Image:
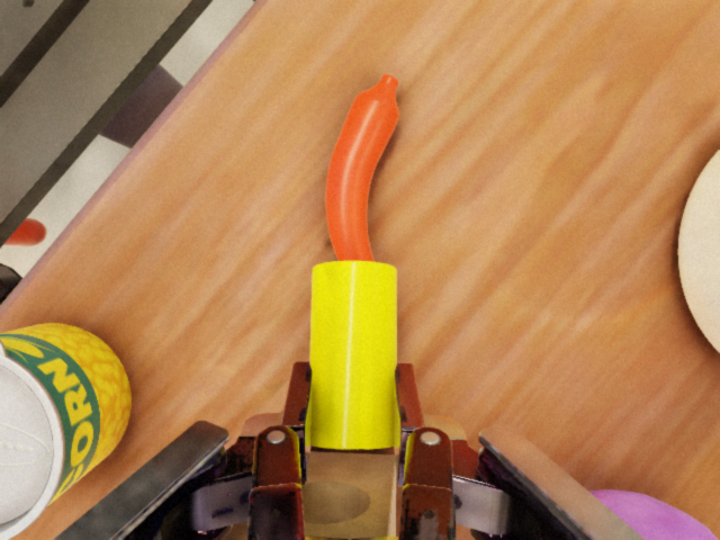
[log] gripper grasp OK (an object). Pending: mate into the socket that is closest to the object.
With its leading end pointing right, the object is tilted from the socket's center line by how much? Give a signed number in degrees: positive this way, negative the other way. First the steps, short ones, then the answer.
Leading end at x=352, y=443
50 mm back along its center line: x=354, y=295
If it were straight, that would be at x=352, y=293
The difference has a component of 2.2 px right
At about 2.94 px/mm, that's 2.2 / 2.94 = 0.7 mm
Its tail end leans asin(0.7 / 50) = 1° that way, so its leading end points left
Final answer: -1

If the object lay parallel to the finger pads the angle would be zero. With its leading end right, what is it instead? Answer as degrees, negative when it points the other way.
0

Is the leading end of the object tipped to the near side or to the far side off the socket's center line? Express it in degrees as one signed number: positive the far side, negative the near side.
-13

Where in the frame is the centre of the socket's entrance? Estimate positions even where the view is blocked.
x=324, y=500

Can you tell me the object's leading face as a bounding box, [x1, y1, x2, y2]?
[307, 438, 396, 449]

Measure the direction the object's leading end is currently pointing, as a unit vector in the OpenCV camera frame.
[-0.01, 0.98, -0.19]

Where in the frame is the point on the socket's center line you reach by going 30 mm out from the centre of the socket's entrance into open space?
x=324, y=412

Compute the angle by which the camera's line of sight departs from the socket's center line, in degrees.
65°

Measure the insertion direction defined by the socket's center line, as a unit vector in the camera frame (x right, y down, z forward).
[0.00, 1.00, 0.04]

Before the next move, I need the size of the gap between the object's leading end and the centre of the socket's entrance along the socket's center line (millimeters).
19.5 mm

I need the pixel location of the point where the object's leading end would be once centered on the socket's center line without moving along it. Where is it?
x=324, y=443

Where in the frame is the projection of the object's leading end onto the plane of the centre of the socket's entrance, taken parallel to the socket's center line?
x=352, y=501

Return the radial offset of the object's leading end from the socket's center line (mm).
9.2 mm
